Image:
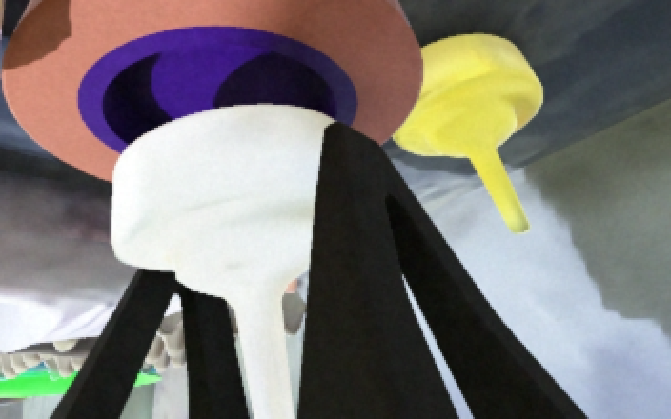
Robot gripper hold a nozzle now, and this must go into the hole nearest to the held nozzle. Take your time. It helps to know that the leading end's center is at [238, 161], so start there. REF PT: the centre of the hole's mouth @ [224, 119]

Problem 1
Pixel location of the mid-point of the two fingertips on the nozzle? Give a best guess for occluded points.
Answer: [257, 187]

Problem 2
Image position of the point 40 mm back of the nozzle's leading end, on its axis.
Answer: [269, 377]

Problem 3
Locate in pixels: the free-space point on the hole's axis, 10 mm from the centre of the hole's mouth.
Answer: [224, 156]

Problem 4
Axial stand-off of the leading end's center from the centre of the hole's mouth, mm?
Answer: 9.5 mm

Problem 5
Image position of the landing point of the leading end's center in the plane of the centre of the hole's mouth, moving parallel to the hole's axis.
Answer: [237, 127]

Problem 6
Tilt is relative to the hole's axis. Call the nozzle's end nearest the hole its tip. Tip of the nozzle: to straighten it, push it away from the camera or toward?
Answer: Away

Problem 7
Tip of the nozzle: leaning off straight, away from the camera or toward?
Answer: Toward

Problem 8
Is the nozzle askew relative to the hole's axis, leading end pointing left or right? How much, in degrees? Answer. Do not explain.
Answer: left, 7 degrees

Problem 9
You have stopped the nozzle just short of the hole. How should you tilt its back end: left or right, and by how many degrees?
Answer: Left, 7°

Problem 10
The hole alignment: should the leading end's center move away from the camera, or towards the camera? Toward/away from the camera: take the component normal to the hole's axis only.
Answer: towards
